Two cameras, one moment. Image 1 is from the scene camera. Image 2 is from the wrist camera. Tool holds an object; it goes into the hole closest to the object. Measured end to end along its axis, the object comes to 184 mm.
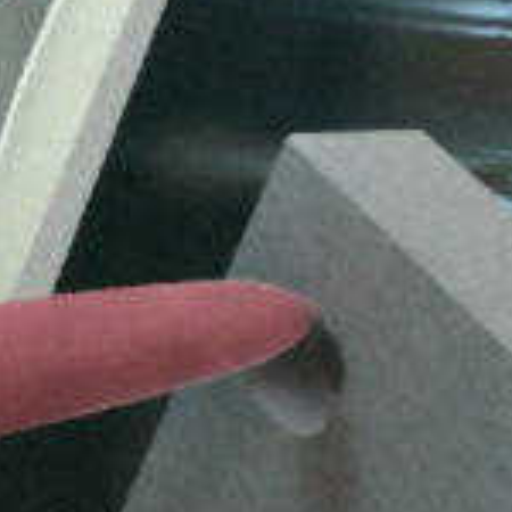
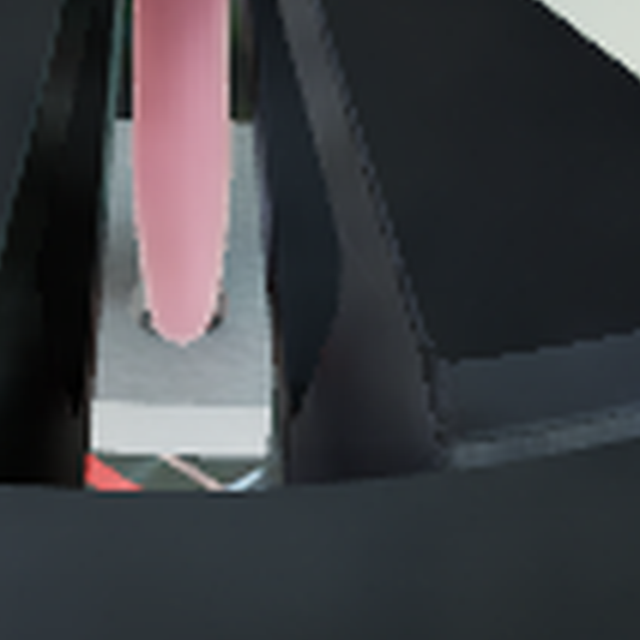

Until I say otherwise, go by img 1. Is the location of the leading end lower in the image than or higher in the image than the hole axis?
Higher
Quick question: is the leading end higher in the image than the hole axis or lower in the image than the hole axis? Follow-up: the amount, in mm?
5.5 mm higher
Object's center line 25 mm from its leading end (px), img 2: (181, 249)
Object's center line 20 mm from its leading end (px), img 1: (149, 340)
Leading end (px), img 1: (306, 311)
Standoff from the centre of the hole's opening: 1.4 mm
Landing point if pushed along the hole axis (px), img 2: (181, 340)
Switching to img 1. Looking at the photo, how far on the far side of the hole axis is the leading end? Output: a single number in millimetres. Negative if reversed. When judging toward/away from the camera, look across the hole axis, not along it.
-4.4
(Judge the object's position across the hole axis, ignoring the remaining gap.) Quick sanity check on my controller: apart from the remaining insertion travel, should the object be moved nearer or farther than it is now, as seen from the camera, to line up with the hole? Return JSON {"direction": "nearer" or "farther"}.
{"direction": "farther"}
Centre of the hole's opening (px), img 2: (179, 303)
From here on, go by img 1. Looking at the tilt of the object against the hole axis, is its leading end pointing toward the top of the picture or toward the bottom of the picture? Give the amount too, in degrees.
2.2° up
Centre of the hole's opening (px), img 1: (293, 367)
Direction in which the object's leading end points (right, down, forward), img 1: [0.79, -0.23, 0.57]
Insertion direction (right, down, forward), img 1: [0.77, -0.20, 0.61]
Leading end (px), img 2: (181, 336)
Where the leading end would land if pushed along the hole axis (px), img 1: (315, 309)
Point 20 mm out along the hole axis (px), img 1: (144, 392)
